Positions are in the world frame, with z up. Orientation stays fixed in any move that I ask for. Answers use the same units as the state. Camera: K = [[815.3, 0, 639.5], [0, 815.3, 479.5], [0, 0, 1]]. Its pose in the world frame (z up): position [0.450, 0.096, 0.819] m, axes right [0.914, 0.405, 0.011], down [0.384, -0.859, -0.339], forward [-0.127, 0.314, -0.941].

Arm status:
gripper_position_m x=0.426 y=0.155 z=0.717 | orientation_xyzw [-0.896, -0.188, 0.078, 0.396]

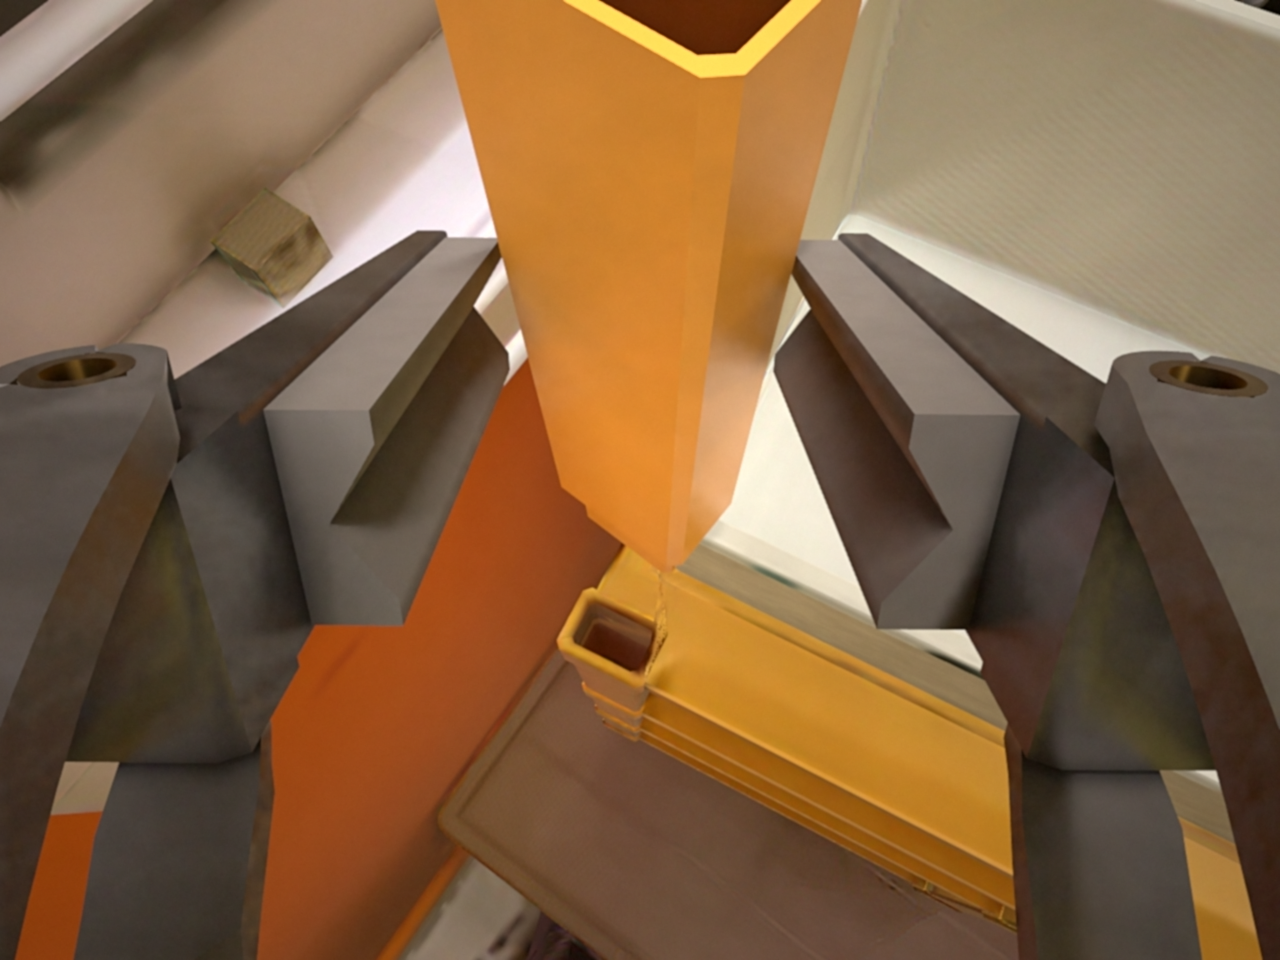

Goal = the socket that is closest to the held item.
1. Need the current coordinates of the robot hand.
x=0.426 y=0.155 z=0.717
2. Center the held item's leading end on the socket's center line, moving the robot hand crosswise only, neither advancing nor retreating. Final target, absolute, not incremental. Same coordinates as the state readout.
x=0.421 y=0.142 z=0.717
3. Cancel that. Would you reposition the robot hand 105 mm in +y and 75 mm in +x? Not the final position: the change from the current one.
x=0.075 y=0.105 z=0.000
